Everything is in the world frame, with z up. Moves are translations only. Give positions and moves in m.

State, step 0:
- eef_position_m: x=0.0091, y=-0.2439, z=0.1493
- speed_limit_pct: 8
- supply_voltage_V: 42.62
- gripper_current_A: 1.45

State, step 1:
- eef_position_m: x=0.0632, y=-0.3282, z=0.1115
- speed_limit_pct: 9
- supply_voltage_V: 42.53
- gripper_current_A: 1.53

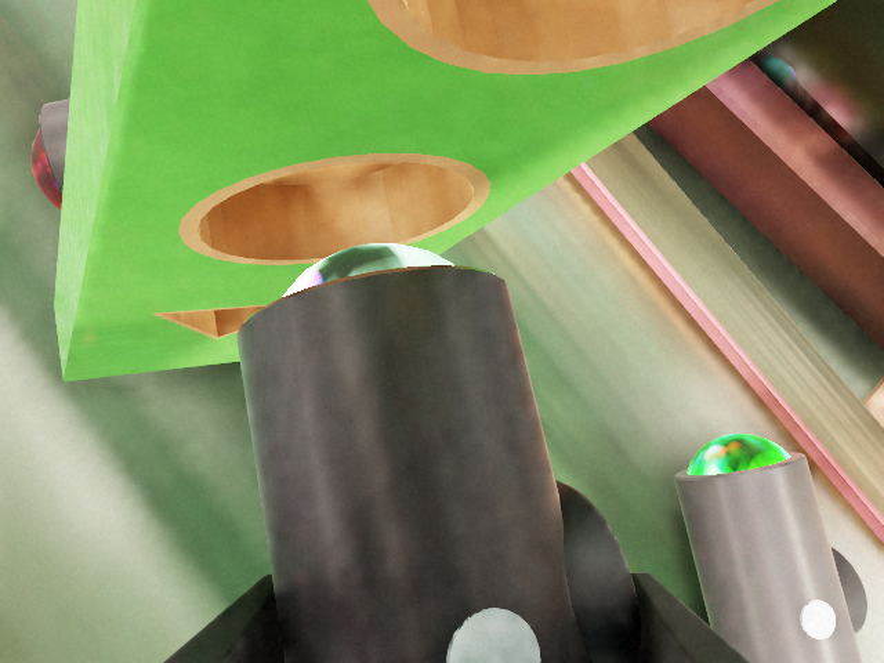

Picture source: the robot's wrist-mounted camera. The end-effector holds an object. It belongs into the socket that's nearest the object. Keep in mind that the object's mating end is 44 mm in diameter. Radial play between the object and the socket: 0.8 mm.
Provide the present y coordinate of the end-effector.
-0.3282 m
